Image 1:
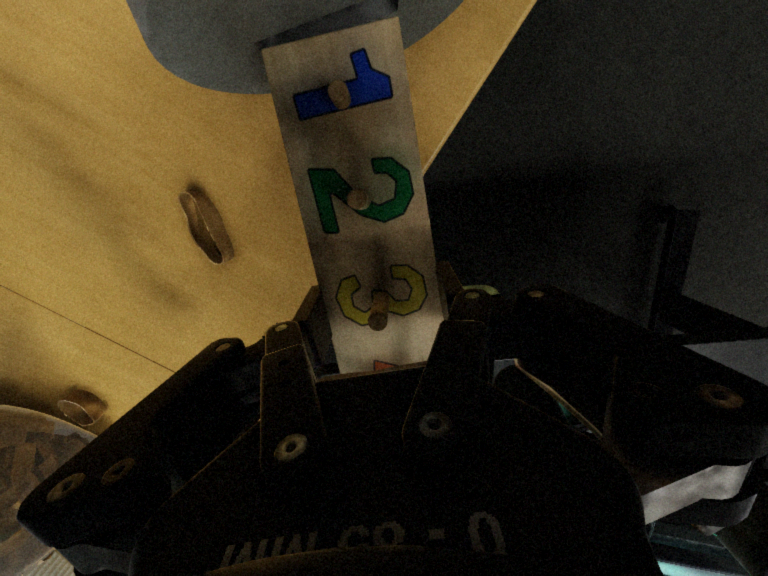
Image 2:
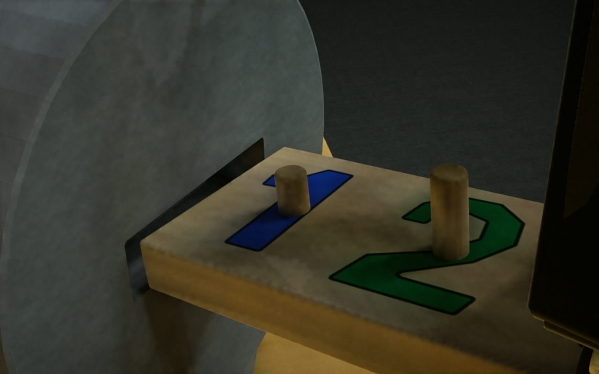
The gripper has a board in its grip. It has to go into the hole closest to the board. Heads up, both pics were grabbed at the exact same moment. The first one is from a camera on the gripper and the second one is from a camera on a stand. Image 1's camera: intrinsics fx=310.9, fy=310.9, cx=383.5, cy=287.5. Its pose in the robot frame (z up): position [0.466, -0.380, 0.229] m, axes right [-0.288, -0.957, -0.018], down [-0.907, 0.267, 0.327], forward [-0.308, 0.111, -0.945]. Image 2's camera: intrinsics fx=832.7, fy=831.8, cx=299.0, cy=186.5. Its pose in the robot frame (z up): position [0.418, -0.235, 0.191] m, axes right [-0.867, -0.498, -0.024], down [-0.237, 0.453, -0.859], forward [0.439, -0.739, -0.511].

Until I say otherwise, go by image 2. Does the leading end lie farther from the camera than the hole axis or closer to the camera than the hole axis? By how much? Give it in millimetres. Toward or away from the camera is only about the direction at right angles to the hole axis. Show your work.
Image 2: leading end at (220, 211), hole at (203, 212)
Image 1: leading end at (331, 40), hole at (328, 26)
Let g be the gap along the axis, d the offset away from image 2's camera, and s the offset downward in image 2
s ≈ -1.5 mm
In image 2 it looks 3.9 mm out along the axis: 0.85 g + 0.53 d = 3.9
In image 1 it looks -0.4 mm across the axis (right is positive): 0.81 d - 0.58 s = -0.4
Solving: g = 5.6 mm, d = -1.6 mm
Answer: 1.6 mm closer
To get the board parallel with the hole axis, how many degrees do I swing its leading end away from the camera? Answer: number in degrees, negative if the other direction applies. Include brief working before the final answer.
If it were straight, the board would be seen about 59° from end-on
It's seen about 51° from end-on
Its rear end leans 59 - 51 = 8° closer to the camera, so its leading end points farther from the camera
Answer: -8
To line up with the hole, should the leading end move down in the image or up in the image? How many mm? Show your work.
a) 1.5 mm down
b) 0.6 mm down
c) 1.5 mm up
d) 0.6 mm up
Leading end at (220, 211), hole at (203, 212)
Gap along the axis ≈ 5.5 mm
Pushed straight in, it lands at (202, 205)
Its miss has a component of 6.0 px up in the image
Scale that way ≈ 4.05 px/mm
Offset = 6.0 / 4.05 = 1.5 mm
Answer: a
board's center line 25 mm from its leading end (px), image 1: (344, 109)
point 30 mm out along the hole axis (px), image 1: (352, 109)
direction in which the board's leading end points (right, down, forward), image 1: [-0.19, -0.96, -0.23]
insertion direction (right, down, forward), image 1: [-0.29, -0.91, -0.31]
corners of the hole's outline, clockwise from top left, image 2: (123, 242), (263, 136), (266, 189), (133, 302)
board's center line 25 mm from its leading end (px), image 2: (303, 235)
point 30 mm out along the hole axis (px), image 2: (309, 244)
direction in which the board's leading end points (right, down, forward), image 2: [-0.81, -0.20, 0.56]
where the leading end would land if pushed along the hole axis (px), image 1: (326, 24)
